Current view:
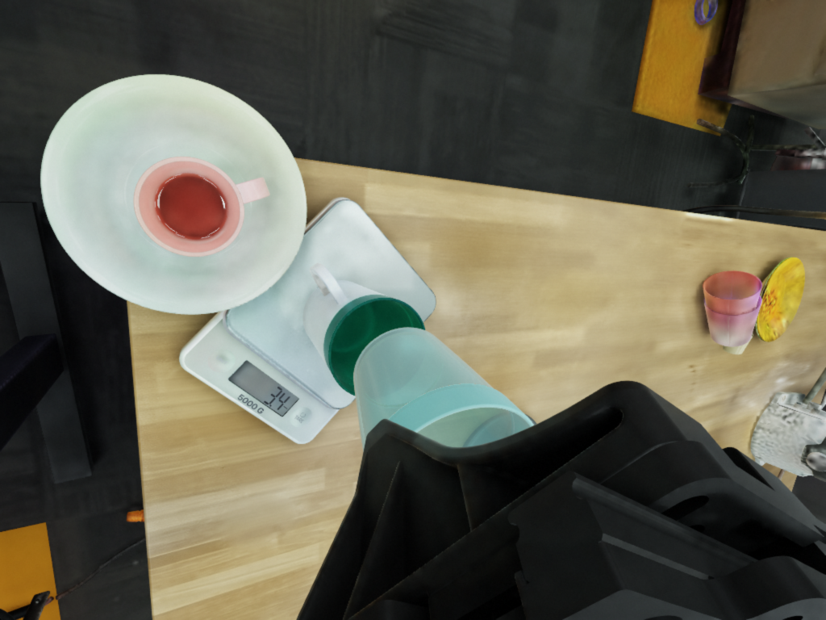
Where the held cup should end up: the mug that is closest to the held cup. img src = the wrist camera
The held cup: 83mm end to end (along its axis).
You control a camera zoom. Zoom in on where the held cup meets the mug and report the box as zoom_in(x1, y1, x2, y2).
zoom_in(260, 240, 550, 530)
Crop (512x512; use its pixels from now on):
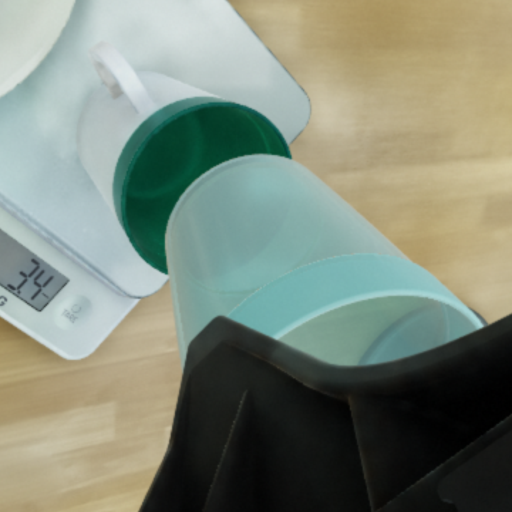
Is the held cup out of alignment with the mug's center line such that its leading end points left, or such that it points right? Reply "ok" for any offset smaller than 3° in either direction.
Right
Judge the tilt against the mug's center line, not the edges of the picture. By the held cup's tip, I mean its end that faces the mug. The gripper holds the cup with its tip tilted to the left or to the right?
The tip is tilted to the right.
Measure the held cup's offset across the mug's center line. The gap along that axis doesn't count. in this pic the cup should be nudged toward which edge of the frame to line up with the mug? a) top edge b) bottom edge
b
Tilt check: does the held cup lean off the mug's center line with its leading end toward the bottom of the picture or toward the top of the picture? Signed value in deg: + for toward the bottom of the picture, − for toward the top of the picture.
-11
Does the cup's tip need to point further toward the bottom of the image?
Yes
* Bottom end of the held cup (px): (247, 226)
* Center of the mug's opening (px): (213, 193)
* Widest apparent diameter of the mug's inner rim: 180 px
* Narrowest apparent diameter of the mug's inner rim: 153 px
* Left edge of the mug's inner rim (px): (125, 209)
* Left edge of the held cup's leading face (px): (164, 236)
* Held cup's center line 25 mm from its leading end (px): (272, 272)
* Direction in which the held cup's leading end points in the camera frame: [-0.32, -0.43, 0.85]
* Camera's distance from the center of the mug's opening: 28.8 cm
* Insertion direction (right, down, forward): [-0.46, -0.23, 0.86]
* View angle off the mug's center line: 30°
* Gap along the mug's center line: 52.1 mm
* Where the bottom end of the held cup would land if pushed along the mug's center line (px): (190, 178)
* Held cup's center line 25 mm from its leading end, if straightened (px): (283, 256)
